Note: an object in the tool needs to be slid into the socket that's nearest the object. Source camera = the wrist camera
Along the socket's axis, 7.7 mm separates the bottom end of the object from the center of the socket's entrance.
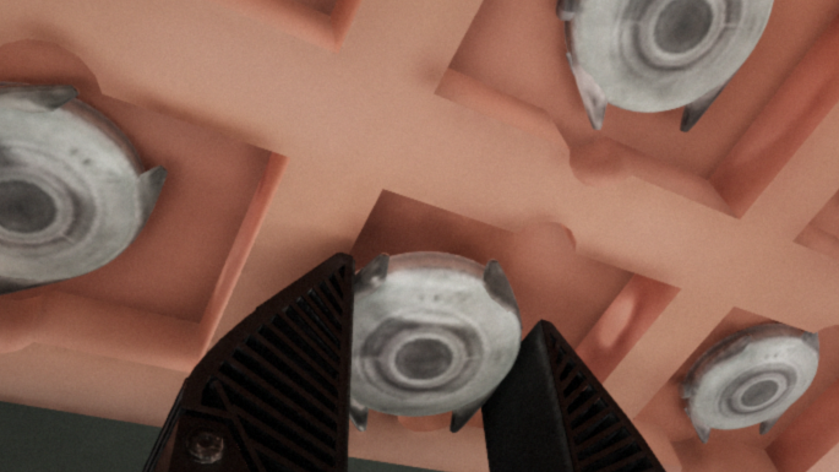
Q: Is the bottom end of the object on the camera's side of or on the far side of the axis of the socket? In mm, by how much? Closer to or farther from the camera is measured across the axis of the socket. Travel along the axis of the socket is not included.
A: Camera's side, 17.9 mm

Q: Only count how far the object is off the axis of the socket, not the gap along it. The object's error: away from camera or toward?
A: Toward the camera.

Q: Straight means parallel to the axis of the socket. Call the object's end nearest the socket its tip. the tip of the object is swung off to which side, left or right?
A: right

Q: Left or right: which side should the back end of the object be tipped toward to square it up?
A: Right

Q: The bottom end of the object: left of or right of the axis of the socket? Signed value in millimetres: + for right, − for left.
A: -13.1

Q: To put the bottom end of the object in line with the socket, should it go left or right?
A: Right

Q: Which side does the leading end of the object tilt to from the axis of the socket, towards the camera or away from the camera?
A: Away

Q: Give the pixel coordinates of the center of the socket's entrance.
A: (483, 336)

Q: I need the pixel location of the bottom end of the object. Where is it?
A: (419, 324)

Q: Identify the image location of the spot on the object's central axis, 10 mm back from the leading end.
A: (423, 358)

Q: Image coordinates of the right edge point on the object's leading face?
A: (514, 302)

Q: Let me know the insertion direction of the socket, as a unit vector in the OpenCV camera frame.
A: [-0.21, -0.62, 0.76]

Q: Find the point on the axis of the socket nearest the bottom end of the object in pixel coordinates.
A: (491, 360)

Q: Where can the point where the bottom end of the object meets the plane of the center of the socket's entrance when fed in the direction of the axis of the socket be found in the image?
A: (413, 300)
